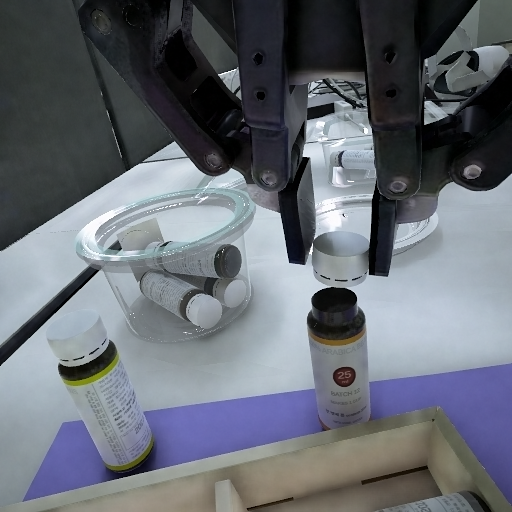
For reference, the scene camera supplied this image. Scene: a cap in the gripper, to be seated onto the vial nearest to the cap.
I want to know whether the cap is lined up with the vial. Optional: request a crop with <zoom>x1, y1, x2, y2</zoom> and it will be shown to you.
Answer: <zoom>280, 220, 410, 350</zoom>
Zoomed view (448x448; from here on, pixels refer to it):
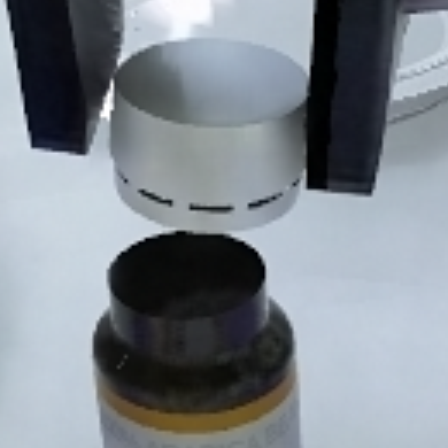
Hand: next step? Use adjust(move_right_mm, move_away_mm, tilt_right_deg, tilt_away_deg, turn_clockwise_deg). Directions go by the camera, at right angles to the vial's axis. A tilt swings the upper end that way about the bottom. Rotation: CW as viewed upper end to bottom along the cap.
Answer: adjust(-3.2, -1.6, -6, 2, 0)
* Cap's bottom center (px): (206, 183)
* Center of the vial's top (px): (185, 272)
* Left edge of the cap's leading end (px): (114, 182)
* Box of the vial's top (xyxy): [106, 230, 265, 318]
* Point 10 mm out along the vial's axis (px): (178, 199)
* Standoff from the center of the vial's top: 10.8 mm
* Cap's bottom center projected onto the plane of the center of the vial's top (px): (212, 262)
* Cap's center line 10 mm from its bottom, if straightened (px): (199, 105)
